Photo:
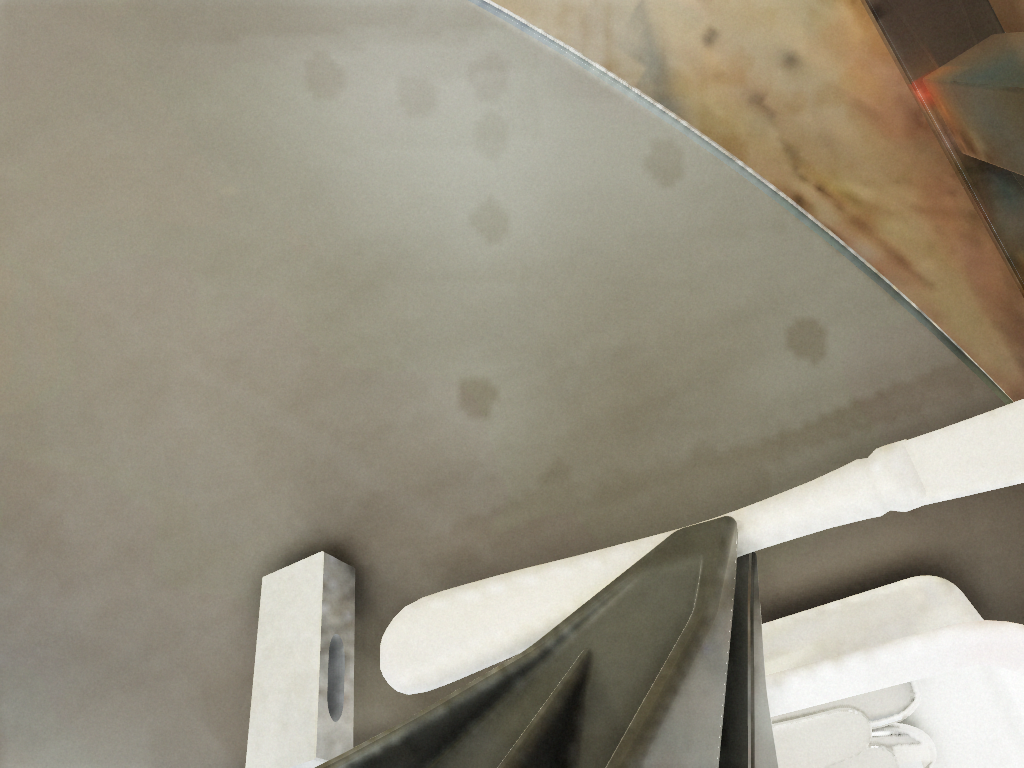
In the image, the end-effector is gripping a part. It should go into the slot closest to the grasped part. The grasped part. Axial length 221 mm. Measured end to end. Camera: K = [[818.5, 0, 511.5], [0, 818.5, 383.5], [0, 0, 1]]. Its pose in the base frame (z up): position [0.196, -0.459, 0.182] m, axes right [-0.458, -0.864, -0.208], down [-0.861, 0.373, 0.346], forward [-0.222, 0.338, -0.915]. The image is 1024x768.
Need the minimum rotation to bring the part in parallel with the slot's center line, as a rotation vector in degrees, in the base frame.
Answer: [2, 0, -1]

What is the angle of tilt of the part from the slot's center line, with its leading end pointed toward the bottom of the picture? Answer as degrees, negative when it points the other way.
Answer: 0

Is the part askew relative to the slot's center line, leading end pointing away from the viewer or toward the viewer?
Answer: Away

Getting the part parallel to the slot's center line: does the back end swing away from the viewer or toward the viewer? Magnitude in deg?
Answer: Away, 2°

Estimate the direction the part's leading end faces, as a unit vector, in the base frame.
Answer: [-0.05, 1.00, -0.03]

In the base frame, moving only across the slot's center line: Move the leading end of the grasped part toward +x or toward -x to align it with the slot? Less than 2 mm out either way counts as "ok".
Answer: -x

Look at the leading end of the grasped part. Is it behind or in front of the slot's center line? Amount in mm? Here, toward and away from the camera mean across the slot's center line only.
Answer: In front, 10.9 mm

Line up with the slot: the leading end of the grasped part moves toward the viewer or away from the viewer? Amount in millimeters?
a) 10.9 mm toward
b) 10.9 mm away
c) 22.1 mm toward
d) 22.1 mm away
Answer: b
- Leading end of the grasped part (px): [381, 658]
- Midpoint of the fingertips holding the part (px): [714, 543]
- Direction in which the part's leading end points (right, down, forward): [-0.83, 0.40, 0.38]
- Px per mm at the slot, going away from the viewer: 2.6
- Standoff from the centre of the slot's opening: 22.0 mm
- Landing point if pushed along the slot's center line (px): [307, 685]
